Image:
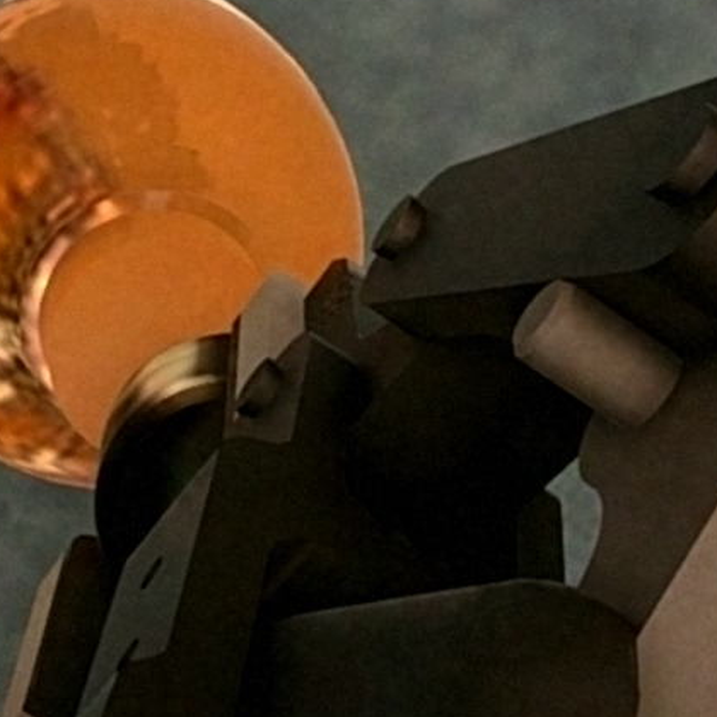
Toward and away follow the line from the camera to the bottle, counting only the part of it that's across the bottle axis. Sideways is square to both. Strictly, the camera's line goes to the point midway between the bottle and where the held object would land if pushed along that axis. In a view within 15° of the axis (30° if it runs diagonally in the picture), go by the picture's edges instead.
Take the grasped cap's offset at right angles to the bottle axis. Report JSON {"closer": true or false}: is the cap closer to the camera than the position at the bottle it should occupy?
{"closer": false}
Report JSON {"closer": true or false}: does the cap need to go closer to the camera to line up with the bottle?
{"closer": true}
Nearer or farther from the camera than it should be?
farther
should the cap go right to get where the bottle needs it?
no
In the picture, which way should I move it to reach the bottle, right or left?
left
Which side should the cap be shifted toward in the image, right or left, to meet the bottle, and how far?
Left, 2 mm
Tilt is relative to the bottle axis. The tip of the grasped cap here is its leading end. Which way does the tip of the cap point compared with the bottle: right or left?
Right
